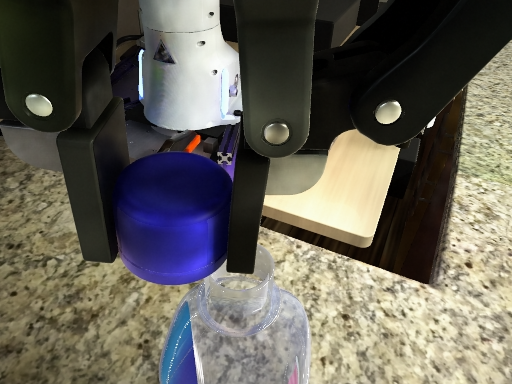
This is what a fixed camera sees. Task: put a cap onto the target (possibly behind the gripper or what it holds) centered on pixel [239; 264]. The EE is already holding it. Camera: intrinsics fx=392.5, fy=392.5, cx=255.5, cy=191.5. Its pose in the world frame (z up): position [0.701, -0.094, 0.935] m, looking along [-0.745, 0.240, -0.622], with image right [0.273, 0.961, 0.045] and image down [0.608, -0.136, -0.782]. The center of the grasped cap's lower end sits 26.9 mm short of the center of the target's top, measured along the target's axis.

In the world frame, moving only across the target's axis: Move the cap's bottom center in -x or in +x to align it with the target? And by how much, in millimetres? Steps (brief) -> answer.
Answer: Move right ≈ 19.2 mm, along [0.16, 0.99, 0.00]
Move away from the camera ≈ 13.2 mm, along [-0.99, 0.16, 0.00]
x: 19.2 × 0.16 + 13.2 × -0.99 = -10.0 mm
Final answer: 10.0 mm -x
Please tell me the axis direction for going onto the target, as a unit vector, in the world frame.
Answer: [0.00, 0.00, -1.00]
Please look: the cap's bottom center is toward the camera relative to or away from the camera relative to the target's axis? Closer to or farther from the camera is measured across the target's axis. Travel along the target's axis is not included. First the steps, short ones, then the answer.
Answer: Bottom at [176, 240], target at [239, 264]
Gap along the axis ≈ 26.9 mm
Pushed straight on, it lands at [183, 299]
Its miss has a component of 31.1 px toward the camera
Scale that way ≈ 2.36 px/mm
Offset = 31.1 / 2.36 = 13.2 mm
Final answer: Toward
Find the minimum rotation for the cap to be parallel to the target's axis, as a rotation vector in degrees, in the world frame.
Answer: [3, -2, 0]
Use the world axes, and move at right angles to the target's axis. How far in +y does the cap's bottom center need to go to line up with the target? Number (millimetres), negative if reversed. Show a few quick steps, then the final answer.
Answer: Move right ≈ 19.2 mm, along [0.16, 0.99, 0.00]
Move away from the camera ≈ 13.2 mm, along [-0.99, 0.16, 0.00]
y: 19.2 × 0.99 + 13.2 × 0.16 = 21.1 mm
Final answer: 21.1
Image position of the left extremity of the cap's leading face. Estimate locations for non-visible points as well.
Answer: [119, 241]
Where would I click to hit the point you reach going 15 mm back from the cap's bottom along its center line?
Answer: [175, 200]
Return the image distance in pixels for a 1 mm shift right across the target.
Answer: 2.8
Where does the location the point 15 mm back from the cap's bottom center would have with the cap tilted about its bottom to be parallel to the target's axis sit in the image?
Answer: [171, 199]
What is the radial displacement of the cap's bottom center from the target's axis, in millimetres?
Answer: 23.3
